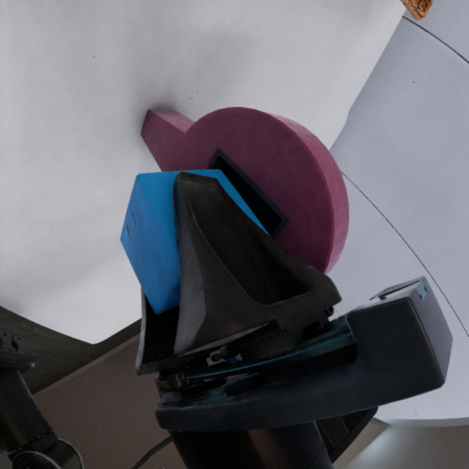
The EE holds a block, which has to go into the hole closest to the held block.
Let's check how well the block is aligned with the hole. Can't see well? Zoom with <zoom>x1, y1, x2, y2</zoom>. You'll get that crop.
<zoom>110, 130, 370, 390</zoom>
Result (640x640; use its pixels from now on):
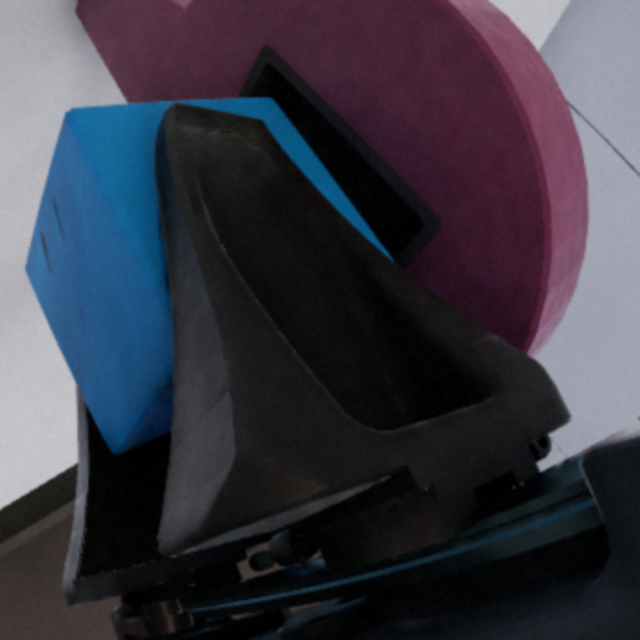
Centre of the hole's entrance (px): [287, 218]
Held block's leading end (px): [278, 245]
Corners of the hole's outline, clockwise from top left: [267, 60], [425, 223], [306, 363], [191, 216]
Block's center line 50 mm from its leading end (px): [84, 297]
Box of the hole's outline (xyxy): [191, 60, 425, 363]
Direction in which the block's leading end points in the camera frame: [0.69, -0.21, 0.69]
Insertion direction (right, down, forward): [0.65, -0.27, 0.71]
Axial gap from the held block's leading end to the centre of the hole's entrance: 3.3 mm
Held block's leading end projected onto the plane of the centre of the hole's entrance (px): [287, 242]
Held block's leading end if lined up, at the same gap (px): [277, 222]
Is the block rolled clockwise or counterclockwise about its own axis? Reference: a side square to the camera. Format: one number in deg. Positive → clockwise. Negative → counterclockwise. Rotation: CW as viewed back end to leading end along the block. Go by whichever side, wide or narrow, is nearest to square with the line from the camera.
-27
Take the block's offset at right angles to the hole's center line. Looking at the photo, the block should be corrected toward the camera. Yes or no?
Yes
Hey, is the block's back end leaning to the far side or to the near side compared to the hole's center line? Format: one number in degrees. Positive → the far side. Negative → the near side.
1
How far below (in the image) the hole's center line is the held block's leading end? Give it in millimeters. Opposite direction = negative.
5.3
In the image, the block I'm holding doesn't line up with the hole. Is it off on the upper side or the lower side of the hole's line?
lower
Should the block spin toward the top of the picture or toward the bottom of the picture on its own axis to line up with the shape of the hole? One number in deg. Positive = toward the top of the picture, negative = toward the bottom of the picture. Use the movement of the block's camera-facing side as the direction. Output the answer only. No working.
4
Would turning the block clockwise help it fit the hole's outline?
No.
